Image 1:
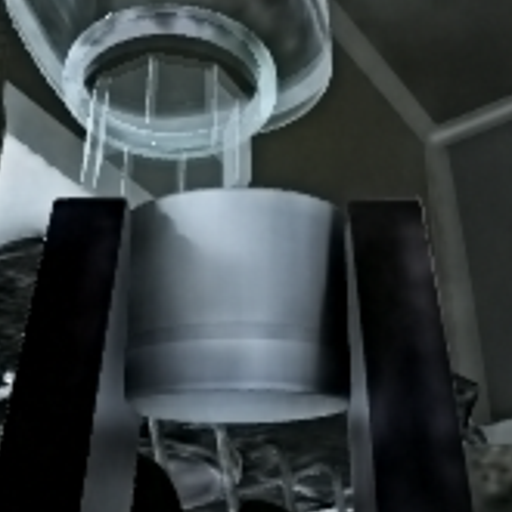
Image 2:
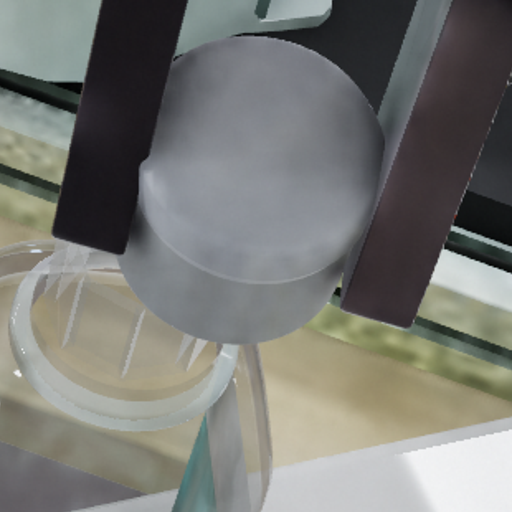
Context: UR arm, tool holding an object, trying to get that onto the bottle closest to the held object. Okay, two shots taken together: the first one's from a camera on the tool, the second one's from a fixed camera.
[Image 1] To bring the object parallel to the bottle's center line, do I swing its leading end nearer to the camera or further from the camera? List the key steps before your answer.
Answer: If it were straight, the object would be seen about 56° from end-on
It's seen about 71° from end-on
Its rear end leans 71 - 56 = 15° further from the camera, so its leading end points nearer to the camera
Answer: Further
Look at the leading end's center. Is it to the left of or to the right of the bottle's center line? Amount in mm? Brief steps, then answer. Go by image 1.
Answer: Leading end at (235, 226), bottle at (164, 184)
Gap along the axis ≈ 4.9 mm
Pushed straight on, it lands at (235, 187)
Its miss has a component of 71.0 px to the right
Scale that way ≈ 9.56 px/mm
Offset = 71.0 / 9.56 = 7.4 mm
Answer: 7.4 mm right
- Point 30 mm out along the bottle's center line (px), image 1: (148, 455)
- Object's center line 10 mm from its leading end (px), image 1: (235, 321)
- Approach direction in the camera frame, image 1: [0.05, -0.75, 0.66]
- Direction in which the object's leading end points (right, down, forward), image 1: [0.02, -0.89, 0.45]
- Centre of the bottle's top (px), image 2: (148, 246)
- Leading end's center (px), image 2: (229, 239)
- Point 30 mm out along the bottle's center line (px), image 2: (210, 25)
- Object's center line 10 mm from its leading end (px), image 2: (246, 190)
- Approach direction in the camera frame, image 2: [-0.23, 0.65, 0.72]
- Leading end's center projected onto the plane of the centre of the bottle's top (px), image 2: (218, 271)
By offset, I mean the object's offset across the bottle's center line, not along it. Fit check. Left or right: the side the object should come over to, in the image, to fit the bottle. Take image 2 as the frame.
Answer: Left
